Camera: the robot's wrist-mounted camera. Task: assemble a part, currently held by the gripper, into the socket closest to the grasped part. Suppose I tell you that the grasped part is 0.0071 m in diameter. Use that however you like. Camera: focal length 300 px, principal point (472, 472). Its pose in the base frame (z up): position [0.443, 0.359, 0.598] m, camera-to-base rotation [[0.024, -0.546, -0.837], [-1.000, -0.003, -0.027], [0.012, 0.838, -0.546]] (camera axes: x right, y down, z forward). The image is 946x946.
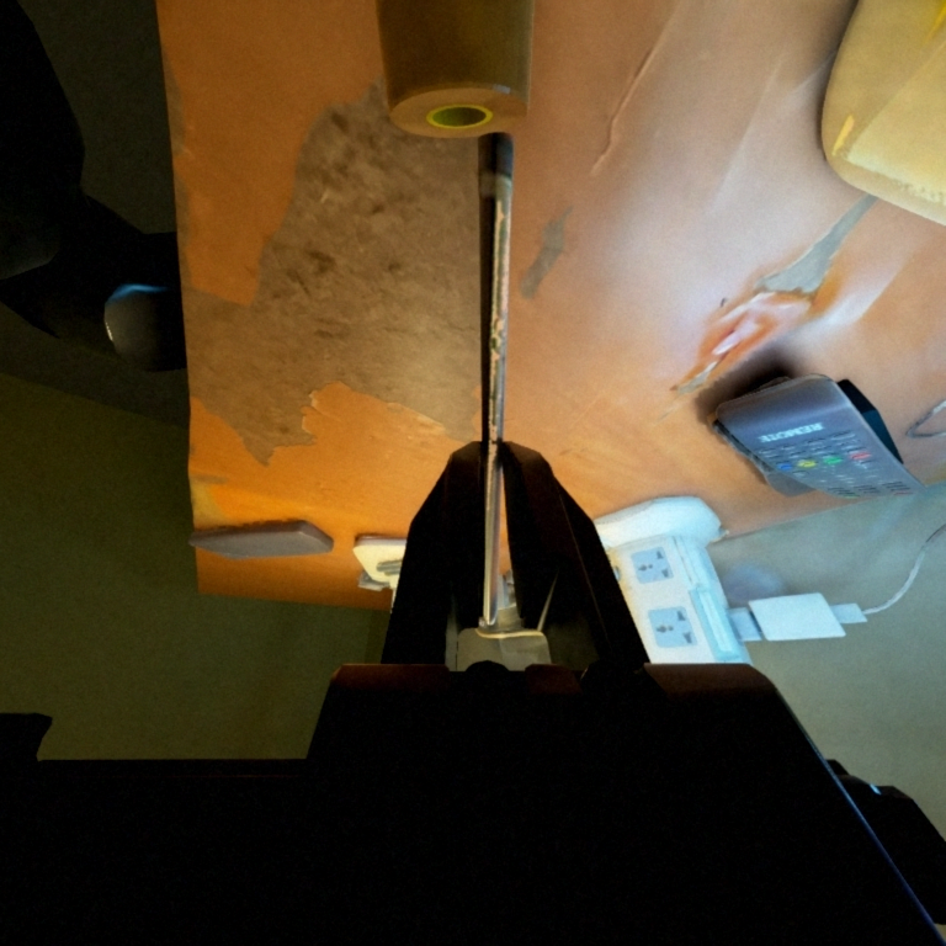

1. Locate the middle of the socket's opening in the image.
(459, 117)
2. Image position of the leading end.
(495, 138)
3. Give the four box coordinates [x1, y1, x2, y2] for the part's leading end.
[477, 131, 514, 145]
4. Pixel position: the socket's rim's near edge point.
(457, 107)
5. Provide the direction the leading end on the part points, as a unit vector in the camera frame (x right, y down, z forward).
[-0.03, -0.82, -0.56]
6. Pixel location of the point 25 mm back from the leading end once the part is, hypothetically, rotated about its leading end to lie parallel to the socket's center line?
(494, 288)
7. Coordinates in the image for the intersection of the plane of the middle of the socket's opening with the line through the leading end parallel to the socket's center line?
(496, 101)
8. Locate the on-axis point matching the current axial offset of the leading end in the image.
(460, 150)
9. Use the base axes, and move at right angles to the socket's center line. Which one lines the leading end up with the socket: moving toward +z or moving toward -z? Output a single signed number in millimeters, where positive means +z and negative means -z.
-7
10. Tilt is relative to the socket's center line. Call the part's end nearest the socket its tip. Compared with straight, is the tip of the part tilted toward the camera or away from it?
The tip is tilted 2° away from the camera.
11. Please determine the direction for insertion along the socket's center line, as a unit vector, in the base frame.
[0.94, 0.05, -0.35]
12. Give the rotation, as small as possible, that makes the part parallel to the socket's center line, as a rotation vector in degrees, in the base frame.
[0, -2, 1]
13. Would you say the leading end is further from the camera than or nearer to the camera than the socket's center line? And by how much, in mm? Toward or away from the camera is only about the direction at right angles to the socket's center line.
7 mm nearer
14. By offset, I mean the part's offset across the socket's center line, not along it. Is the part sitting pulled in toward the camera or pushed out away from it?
Pulled in toward the camera, 7 mm.
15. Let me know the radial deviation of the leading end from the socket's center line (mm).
10
